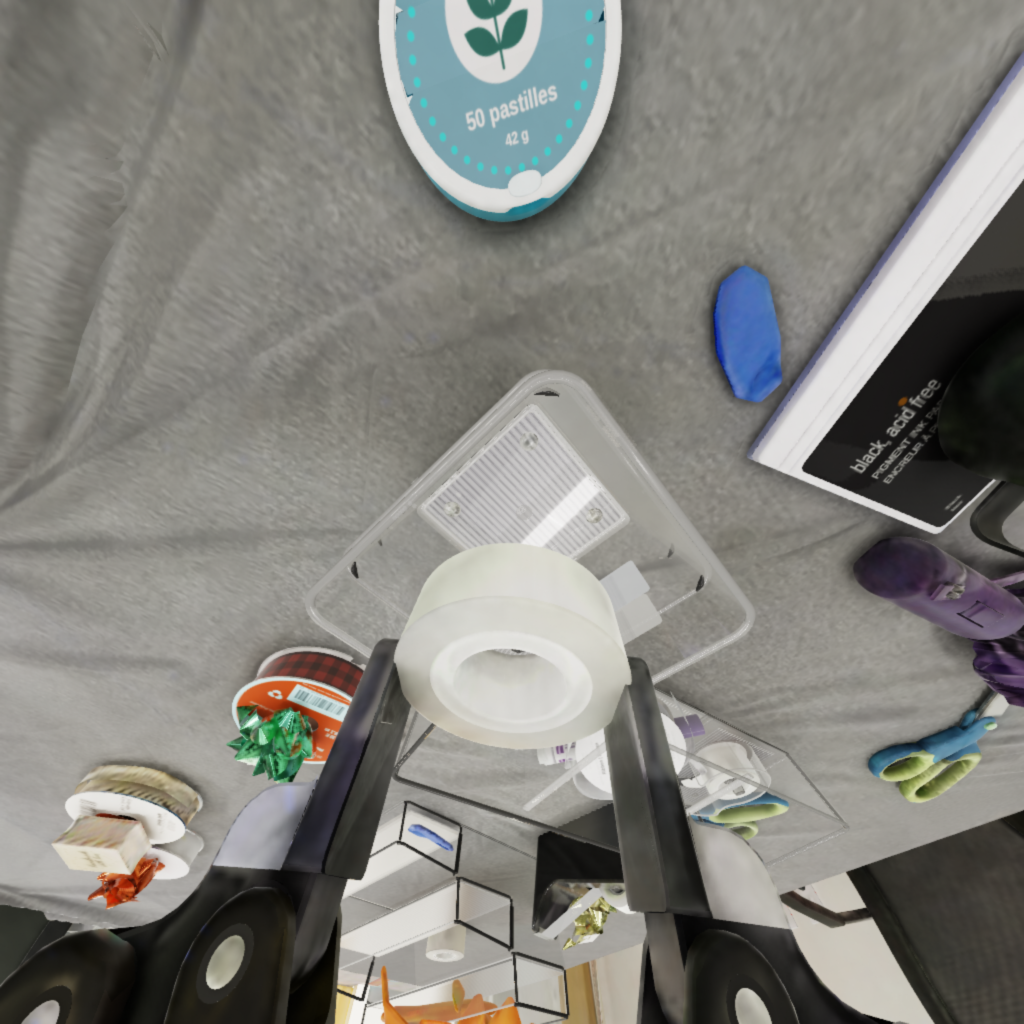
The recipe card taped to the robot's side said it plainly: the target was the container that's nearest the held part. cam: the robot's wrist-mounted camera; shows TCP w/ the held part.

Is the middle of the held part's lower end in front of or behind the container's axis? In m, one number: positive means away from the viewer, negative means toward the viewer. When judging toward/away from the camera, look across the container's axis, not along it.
-0.0033
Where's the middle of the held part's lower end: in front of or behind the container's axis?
in front
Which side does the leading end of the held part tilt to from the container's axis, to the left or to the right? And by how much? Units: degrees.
right, 5°
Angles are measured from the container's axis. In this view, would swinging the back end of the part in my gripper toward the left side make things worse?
Yes
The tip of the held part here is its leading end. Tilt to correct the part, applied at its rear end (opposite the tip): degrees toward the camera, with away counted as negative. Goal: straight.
4°
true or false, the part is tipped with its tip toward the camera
true
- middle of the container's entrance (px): (533, 616)
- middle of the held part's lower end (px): (514, 622)
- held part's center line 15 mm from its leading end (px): (510, 672)
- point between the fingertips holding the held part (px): (511, 655)
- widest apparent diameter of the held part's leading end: 195 px
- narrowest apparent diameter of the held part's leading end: 140 px
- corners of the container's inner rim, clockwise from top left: (300, 608), (559, 364), (758, 624), (519, 752)
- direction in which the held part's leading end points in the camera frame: [0.07, -0.48, 0.87]
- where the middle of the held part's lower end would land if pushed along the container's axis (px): (514, 609)
